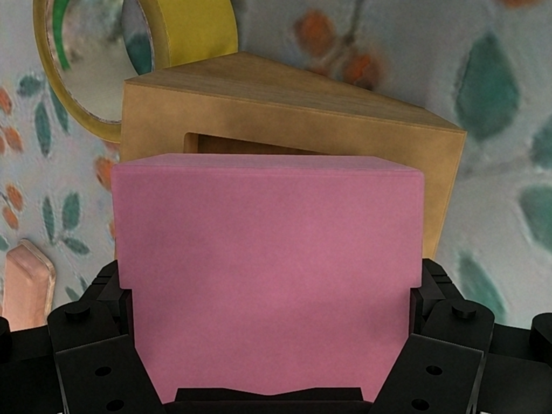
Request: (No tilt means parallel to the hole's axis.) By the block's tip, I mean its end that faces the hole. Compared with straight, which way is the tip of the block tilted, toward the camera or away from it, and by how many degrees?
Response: Away from the camera, 9°

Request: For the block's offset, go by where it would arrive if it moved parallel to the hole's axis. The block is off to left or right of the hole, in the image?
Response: Left

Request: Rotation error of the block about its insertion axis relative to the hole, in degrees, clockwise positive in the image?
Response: -8

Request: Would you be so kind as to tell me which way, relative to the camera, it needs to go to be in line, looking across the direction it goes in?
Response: Away from the camera

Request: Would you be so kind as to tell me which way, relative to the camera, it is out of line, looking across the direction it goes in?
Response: Toward the camera

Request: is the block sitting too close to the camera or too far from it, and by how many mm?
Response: too close to the camera, 1.1 mm
